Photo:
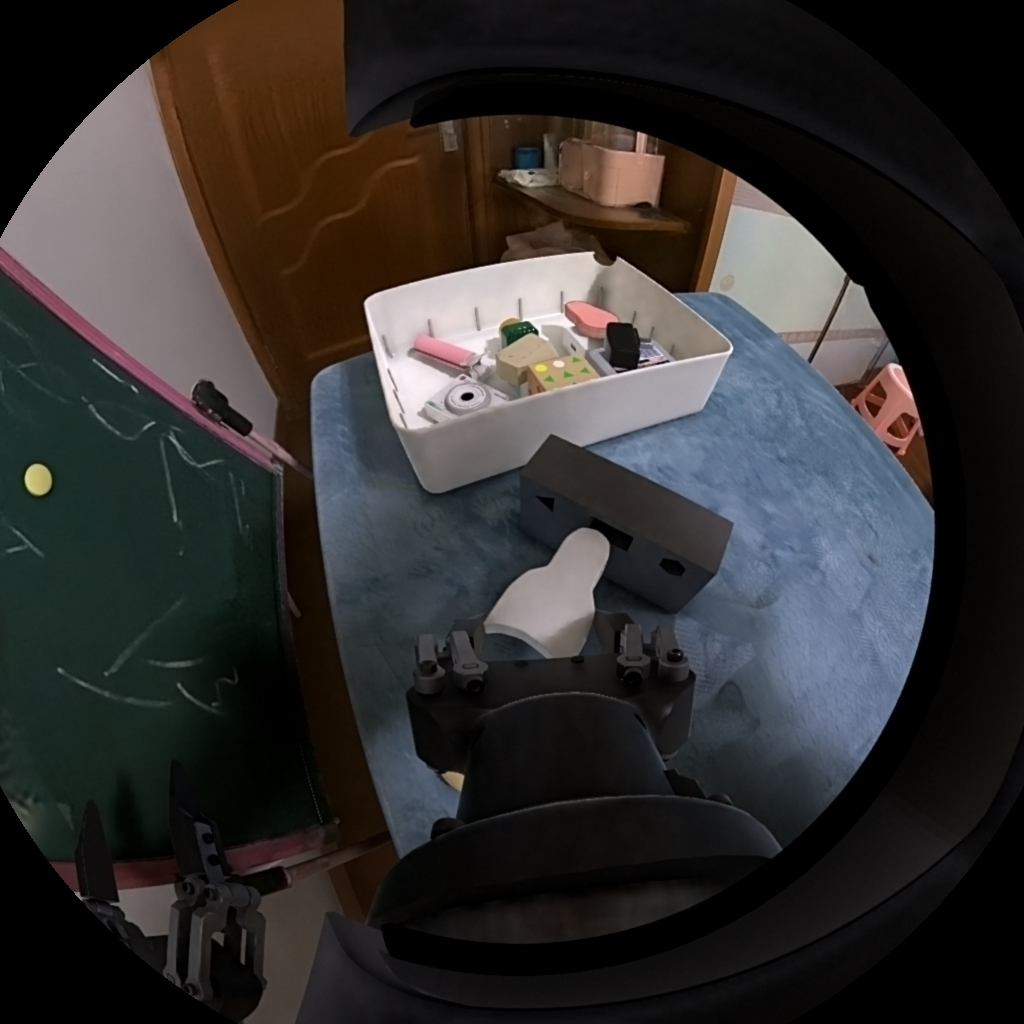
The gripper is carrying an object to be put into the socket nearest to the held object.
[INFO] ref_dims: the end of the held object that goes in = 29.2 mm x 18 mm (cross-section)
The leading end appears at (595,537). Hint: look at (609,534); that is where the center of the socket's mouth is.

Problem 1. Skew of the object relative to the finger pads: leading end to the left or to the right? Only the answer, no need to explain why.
right
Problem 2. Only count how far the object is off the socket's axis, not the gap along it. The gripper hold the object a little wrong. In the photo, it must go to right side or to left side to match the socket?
Right side
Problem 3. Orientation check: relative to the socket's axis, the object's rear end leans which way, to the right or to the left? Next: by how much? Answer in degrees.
left, 1 degree
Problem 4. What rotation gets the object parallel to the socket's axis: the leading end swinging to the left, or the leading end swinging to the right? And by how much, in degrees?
left, 1 degree
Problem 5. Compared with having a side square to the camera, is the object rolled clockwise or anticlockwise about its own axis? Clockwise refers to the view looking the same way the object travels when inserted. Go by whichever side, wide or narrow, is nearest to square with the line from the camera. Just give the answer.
anticlockwise
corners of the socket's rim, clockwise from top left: (590,515), (634,537), (627,552), (586,530)
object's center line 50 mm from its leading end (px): (556,599)
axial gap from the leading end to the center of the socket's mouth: 5.8 mm
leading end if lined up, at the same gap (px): (605,540)
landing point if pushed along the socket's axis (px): (599,530)
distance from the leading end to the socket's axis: 6.9 mm
